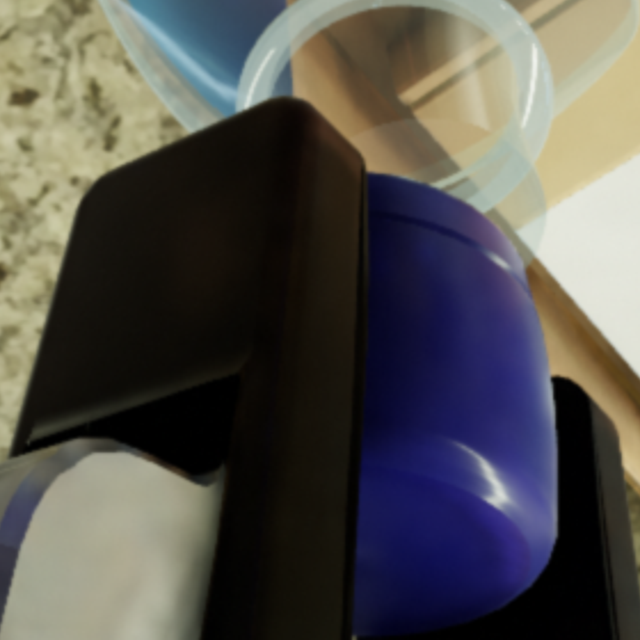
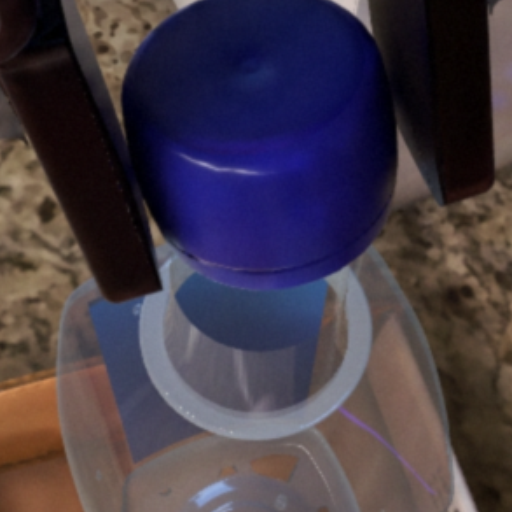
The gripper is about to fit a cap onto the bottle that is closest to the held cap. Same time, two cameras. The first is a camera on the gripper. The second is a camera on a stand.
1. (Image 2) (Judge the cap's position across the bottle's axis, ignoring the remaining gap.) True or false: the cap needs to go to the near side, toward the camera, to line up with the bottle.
True
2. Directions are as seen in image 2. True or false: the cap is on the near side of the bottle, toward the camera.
False
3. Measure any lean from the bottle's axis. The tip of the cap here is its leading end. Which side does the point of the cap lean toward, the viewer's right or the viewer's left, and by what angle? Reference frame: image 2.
The viewer's right, 10°
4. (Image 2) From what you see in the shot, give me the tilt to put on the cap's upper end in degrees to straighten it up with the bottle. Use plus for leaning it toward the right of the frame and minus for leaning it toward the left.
10°
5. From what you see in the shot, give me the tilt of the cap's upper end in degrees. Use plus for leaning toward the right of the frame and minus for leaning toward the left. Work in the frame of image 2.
-10°
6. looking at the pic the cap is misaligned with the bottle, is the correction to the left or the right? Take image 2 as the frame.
to the left
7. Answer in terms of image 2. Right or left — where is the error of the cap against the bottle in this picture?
Right
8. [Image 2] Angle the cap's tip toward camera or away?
away
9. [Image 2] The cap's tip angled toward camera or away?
toward
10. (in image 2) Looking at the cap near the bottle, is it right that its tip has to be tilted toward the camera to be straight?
No
